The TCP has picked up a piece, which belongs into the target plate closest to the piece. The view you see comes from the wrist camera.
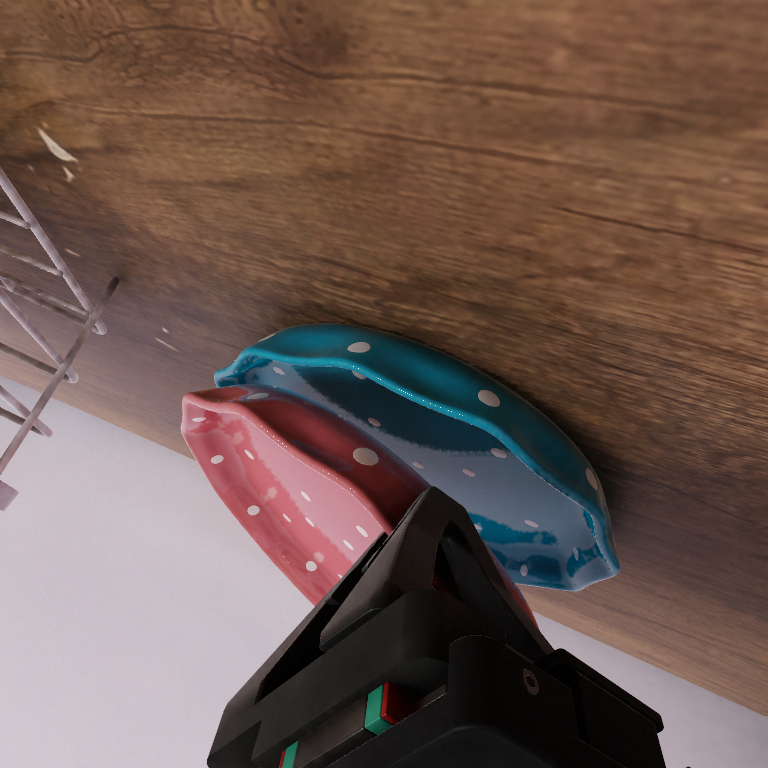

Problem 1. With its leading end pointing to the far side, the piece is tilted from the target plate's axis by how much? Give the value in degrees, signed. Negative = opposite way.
5
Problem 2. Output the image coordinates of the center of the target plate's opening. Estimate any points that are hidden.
[399, 486]
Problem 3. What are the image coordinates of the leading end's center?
[372, 534]
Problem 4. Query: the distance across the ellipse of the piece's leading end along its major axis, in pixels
407 px
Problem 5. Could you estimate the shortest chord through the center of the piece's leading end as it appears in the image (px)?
123 px
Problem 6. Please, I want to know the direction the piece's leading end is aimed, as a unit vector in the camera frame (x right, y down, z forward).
[0.64, -0.61, 0.47]
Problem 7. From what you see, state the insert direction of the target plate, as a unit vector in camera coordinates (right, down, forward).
[0.45, -0.78, 0.43]
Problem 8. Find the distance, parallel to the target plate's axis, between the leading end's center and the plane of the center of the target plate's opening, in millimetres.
26 mm
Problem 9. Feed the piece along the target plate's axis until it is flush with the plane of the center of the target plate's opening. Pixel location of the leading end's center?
[398, 484]
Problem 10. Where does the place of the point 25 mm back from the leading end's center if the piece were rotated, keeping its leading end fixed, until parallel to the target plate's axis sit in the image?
[346, 586]
